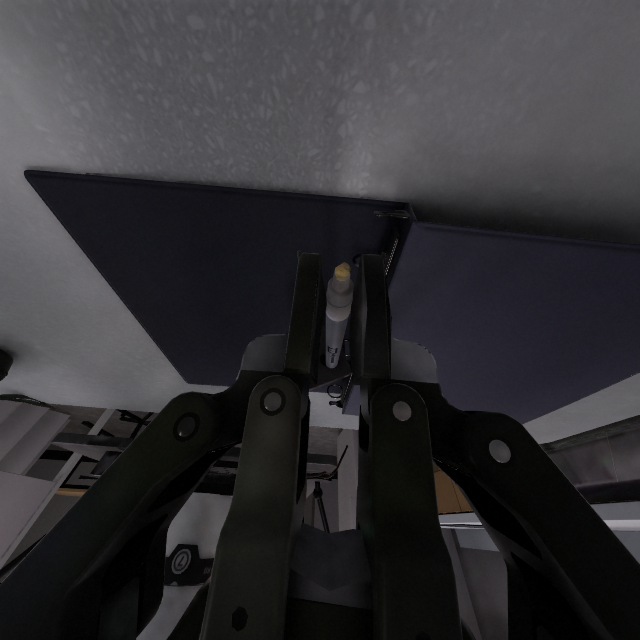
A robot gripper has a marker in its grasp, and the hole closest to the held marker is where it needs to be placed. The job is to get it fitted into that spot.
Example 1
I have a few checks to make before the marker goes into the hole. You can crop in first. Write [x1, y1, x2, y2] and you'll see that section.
[280, 300, 380, 400]
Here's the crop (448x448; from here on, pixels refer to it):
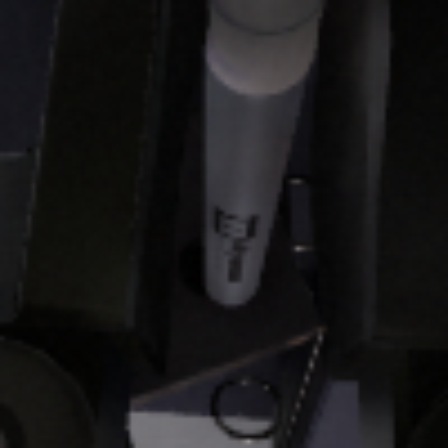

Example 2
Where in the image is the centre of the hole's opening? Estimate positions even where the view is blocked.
(210, 265)

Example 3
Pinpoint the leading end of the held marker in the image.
(231, 280)

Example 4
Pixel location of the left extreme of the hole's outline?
(178, 265)

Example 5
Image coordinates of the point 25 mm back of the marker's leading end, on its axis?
(235, 246)

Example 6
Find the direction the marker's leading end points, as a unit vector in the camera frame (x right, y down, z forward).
[0.02, 0.41, 0.91]

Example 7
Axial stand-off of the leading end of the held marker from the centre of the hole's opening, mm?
Hard to tell from nearly end-on: probably 0 to 13 mm. A side view would settle it.

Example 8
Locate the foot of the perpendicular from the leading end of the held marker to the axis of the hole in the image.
(210, 264)

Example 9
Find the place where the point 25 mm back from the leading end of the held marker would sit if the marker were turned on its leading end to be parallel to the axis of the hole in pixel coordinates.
(248, 252)

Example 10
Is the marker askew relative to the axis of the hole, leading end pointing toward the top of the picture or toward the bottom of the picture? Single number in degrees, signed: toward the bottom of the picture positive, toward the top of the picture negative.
2

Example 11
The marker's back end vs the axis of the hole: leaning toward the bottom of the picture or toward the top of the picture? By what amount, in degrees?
2° up

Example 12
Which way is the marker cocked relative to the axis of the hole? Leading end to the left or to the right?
Right

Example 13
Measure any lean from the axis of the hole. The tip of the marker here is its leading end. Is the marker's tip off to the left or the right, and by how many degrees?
The right, 5°

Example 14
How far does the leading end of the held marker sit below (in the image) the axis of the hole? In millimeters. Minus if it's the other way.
3

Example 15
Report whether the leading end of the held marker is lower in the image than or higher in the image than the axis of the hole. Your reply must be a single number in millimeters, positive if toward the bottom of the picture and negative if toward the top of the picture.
3

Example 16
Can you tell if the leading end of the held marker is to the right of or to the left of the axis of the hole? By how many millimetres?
4 mm right

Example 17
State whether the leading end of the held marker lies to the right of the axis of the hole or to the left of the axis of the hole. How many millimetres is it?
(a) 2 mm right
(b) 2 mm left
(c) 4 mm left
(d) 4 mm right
d
